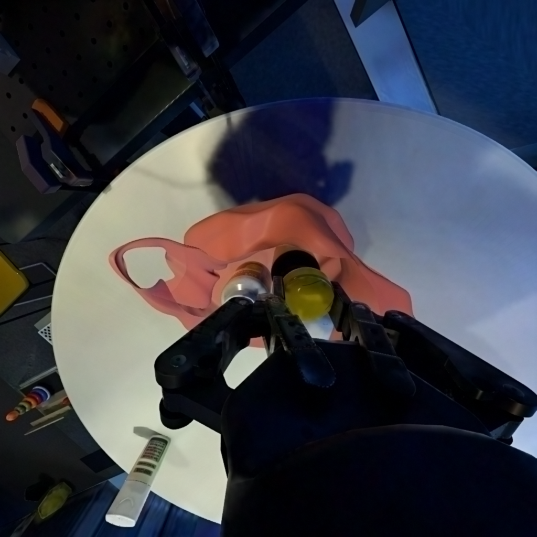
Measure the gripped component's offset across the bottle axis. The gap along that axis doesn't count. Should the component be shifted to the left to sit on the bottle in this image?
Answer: Yes
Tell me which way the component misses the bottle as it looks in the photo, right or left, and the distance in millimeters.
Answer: Right, 5.4 millimeters
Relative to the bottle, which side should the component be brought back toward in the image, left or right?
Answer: Left
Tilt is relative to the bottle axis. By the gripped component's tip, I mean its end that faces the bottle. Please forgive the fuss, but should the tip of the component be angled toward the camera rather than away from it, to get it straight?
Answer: No
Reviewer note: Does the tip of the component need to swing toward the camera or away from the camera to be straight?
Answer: The tip needs to swing 11° away from the camera.
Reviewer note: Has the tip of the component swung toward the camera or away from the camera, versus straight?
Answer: The tip has swung 11° toward the camera.
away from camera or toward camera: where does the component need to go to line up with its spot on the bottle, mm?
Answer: away from camera, 3.9 mm
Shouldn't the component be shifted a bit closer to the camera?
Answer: No
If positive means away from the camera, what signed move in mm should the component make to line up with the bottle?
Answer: +3.9 mm
